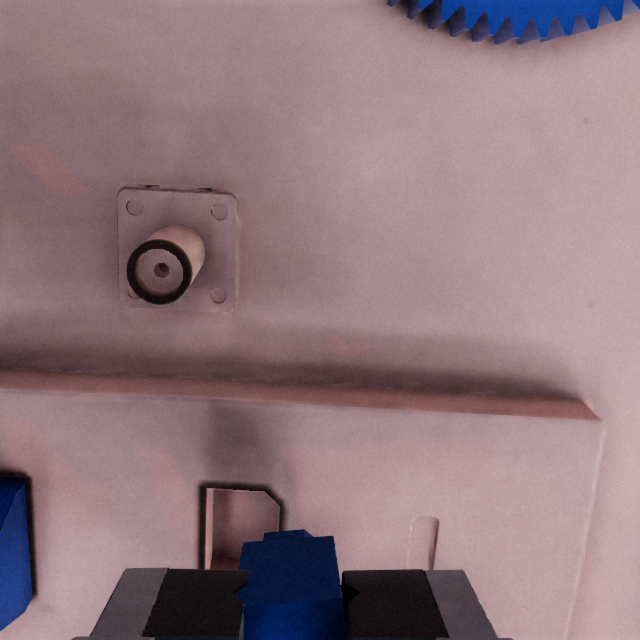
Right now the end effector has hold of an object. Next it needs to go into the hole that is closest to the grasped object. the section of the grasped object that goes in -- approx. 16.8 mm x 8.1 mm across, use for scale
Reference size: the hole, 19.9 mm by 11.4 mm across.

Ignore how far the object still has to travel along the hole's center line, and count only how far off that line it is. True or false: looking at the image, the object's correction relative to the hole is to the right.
False
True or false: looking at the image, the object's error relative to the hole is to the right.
True
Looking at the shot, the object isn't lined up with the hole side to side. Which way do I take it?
Left
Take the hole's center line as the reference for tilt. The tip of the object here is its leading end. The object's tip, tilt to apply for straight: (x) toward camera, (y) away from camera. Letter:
x
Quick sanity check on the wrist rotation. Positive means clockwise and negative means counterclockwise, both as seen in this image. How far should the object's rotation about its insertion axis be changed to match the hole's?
8°
